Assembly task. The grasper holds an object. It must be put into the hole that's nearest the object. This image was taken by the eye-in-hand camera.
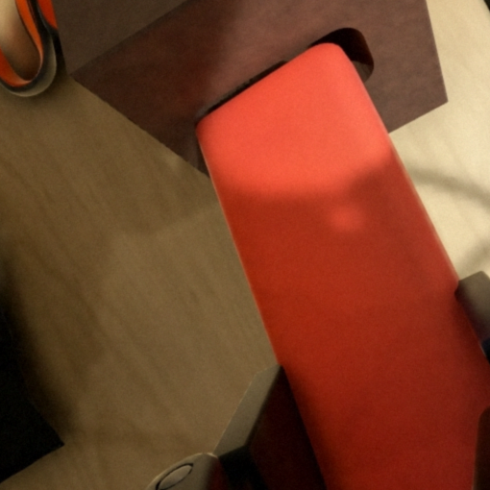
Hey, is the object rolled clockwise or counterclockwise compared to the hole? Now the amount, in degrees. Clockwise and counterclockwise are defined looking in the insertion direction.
6° counterclockwise
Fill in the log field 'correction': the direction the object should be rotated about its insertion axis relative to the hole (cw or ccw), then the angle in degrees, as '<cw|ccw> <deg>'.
cw 6
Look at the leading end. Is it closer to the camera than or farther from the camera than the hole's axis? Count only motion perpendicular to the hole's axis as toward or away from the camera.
closer
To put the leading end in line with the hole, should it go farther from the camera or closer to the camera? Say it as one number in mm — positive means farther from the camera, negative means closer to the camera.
2.3
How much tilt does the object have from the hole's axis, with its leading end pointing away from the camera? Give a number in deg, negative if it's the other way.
0
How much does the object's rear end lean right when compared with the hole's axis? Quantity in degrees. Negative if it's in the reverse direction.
-1
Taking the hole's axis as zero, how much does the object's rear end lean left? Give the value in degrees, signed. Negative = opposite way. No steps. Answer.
1
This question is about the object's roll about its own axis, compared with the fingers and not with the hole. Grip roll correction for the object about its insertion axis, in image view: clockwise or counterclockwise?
clockwise
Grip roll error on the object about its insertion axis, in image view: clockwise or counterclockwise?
counterclockwise
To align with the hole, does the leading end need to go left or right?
right
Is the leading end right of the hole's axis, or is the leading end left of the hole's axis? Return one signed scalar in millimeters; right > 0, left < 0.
-3.1
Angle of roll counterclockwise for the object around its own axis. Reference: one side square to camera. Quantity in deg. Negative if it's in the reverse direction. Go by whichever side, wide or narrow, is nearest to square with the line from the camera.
15
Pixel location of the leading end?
(274, 101)
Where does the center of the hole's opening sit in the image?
(285, 95)
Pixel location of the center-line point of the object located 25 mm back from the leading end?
(309, 182)
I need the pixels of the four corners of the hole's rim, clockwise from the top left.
(182, 118), (355, 17), (379, 75), (229, 158)
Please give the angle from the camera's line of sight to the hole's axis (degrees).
54
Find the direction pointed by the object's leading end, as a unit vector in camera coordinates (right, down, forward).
[-0.32, -0.83, 0.46]
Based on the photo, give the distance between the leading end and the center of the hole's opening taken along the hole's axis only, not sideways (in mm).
1.7
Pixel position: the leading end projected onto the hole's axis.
(287, 100)
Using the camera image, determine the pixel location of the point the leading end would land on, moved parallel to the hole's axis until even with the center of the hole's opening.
(272, 96)
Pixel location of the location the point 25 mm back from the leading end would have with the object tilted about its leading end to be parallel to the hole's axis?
(310, 181)
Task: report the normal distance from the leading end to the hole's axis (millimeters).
3.8
